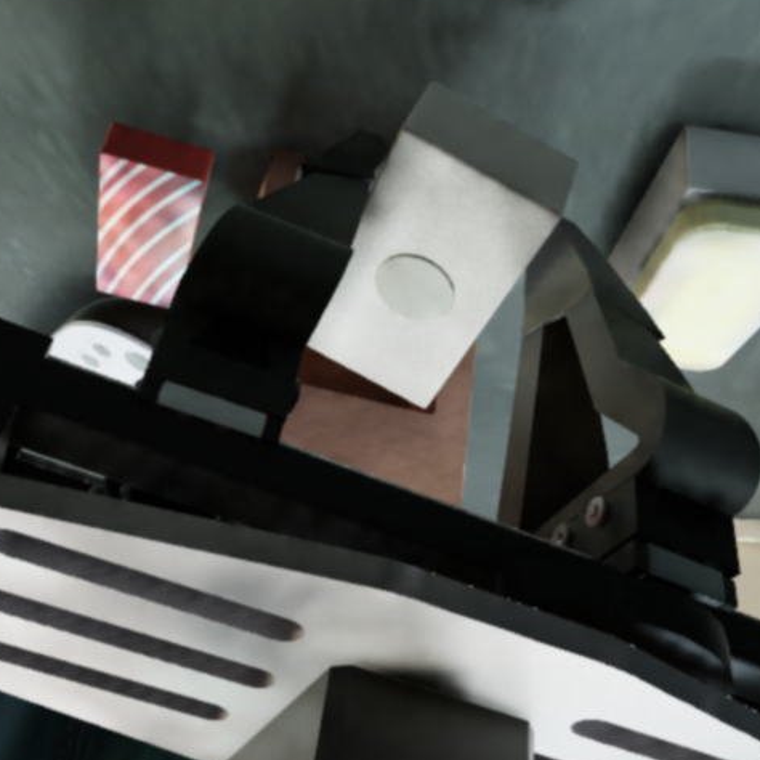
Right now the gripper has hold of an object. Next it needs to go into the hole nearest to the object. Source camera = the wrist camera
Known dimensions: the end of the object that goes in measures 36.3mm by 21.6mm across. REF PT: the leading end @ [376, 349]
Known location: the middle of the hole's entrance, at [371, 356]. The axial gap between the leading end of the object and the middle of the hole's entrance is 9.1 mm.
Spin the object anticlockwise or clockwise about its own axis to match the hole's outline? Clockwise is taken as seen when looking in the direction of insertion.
anticlockwise

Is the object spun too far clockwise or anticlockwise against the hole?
clockwise

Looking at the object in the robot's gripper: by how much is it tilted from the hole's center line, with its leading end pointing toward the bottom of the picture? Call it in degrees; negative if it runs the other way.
14.5

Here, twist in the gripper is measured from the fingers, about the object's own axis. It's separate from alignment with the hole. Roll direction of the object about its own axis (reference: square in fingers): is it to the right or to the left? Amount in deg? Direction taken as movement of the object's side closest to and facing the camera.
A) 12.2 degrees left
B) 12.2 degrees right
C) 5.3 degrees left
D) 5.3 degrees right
A

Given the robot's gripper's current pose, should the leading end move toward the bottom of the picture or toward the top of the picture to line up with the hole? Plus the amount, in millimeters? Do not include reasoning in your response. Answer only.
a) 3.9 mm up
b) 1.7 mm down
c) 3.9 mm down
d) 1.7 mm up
d

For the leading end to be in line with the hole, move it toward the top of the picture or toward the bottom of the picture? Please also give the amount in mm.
up, 1.7 mm

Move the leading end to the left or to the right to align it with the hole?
right

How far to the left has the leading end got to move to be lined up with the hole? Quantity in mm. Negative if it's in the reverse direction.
-1.4

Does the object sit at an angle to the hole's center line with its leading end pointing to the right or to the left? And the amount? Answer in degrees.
left, 2.9 degrees

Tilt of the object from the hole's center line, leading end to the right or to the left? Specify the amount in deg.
left, 2.9 degrees
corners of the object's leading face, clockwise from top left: [330, 290], [448, 354], [424, 411], [298, 343]
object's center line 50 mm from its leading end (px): [452, 218]
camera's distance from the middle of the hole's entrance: 23.8 cm
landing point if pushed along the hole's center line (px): [366, 361]
